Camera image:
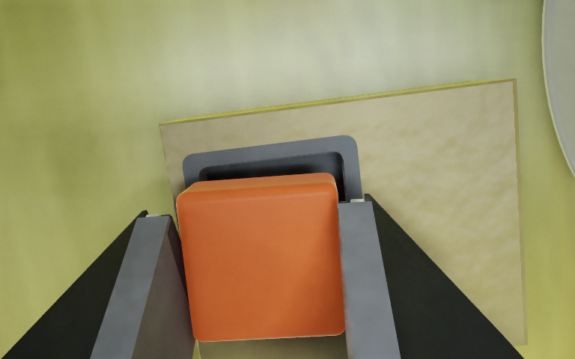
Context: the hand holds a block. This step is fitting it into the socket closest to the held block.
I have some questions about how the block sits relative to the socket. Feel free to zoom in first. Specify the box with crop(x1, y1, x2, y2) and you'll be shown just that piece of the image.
crop(90, 19, 430, 359)
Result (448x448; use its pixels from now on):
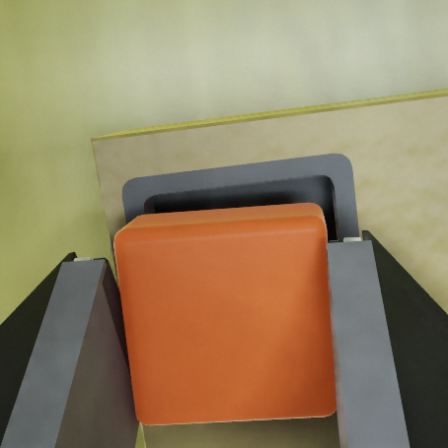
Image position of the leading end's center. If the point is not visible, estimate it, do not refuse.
(235, 297)
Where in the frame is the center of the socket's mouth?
(248, 277)
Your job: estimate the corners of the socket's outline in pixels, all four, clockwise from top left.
(141, 196), (332, 173), (352, 355), (170, 374)
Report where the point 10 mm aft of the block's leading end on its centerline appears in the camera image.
(229, 317)
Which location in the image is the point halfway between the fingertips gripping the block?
(227, 315)
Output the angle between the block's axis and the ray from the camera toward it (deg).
19 deg
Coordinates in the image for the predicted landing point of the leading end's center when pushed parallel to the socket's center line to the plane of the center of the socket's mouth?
(238, 284)
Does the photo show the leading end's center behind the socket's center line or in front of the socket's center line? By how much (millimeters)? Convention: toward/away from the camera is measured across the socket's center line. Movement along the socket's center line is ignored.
behind, 1.6 mm
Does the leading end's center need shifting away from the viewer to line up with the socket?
no
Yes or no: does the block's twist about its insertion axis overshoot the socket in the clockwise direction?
Yes
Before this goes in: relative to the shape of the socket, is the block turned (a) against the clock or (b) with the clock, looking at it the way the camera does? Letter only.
b
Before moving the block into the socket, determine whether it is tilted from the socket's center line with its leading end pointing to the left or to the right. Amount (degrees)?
right, 1 deg
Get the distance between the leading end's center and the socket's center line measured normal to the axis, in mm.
2.3 mm
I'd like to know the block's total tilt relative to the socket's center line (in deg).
1 deg
